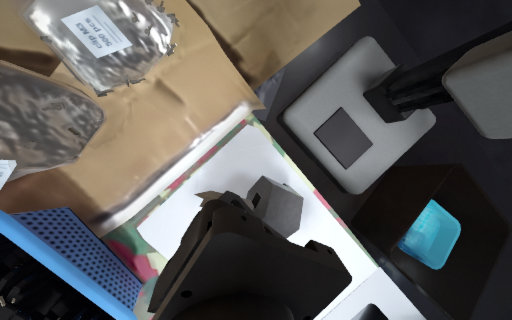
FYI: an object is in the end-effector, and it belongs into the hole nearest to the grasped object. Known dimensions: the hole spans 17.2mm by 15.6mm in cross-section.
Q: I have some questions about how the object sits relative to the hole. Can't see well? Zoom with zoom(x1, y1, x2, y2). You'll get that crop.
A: zoom(210, 170, 310, 270)
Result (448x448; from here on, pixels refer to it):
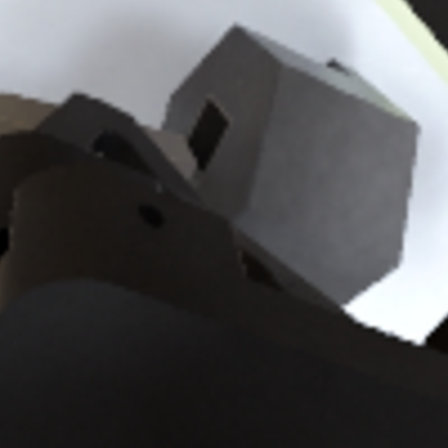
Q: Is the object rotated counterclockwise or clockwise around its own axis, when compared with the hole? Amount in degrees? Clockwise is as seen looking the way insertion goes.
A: Hard to tell from this view: somewhere between 43 degrees clockwise and 5 degrees clockwise. A closer look or another angle would help.
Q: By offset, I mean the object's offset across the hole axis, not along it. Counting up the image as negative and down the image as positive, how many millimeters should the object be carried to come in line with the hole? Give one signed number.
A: -7.6 mm
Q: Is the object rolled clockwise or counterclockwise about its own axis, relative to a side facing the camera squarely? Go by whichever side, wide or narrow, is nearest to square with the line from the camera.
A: Clockwise
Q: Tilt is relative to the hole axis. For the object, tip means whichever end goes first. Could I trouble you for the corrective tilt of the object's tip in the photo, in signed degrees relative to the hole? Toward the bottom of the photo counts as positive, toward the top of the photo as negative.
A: +7°
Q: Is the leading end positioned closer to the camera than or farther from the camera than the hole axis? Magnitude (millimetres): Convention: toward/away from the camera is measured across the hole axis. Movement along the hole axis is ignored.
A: Can't tell exactly from this view: probably between 1.0 mm closer and 10.0 mm farther. A closer look or another angle would help.
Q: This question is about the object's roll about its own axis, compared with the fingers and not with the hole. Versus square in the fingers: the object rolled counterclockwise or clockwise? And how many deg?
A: Unclear from this view: probably between 27 degrees clockwise and 11 degrees counterclockwise. A closer look or another angle would help.
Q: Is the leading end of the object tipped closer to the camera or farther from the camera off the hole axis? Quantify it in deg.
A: 13 degrees farther
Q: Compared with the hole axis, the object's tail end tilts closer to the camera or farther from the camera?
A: Closer
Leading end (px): [177, 169]
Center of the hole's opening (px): [201, 142]
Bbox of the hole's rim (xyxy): [176, 96, 229, 191]
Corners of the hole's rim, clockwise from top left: [209, 96], [229, 122], [193, 191], [176, 160]
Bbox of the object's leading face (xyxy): [156, 134, 199, 206]
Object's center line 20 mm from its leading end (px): [103, 154]
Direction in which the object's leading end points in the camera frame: [0.76, 0.32, 0.56]
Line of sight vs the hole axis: 65 degrees
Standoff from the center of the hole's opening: 2.5 mm
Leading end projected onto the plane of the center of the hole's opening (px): [186, 173]
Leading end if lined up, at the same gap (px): [192, 138]
